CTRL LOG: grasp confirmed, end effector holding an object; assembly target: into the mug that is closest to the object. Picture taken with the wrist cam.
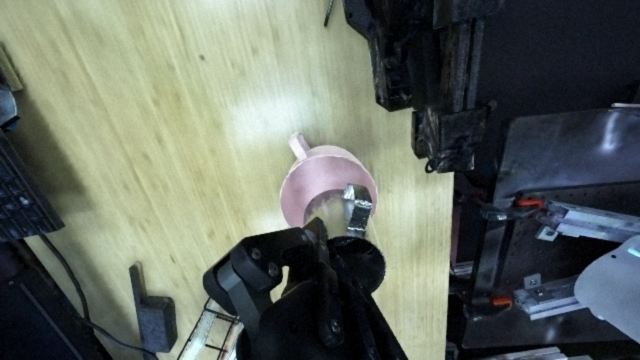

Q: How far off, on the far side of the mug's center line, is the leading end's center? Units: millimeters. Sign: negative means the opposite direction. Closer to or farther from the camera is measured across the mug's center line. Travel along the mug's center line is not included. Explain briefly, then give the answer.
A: Leading end at [336, 218], mug at [328, 202]
Gap along the axis ≈ 29.2 mm
Pushed straight in, it lands at [334, 206]
Its miss has a component of 4.7 px away from the camera
Scale that way ≈ 0.71 px/mm
Offset = 4.7 / 0.71 = 6.6 mm
Answer: 6.6
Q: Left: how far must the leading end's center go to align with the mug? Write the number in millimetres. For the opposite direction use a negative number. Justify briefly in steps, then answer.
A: Leading end at [336, 218], mug at [328, 202]
Gap along the axis ≈ 29.2 mm
Pushed straight in, it lands at [334, 206]
Its miss has a component of 5.5 px right
Scale that way ≈ 0.79 px/mm
Offset = 5.5 / 0.79 = 7.0 mm
Answer: 7.0
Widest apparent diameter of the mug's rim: 96 px
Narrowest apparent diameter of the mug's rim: 86 px
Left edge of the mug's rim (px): [281, 208]
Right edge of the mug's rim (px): [376, 196]
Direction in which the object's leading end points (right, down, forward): [-0.01, -0.34, 0.94]
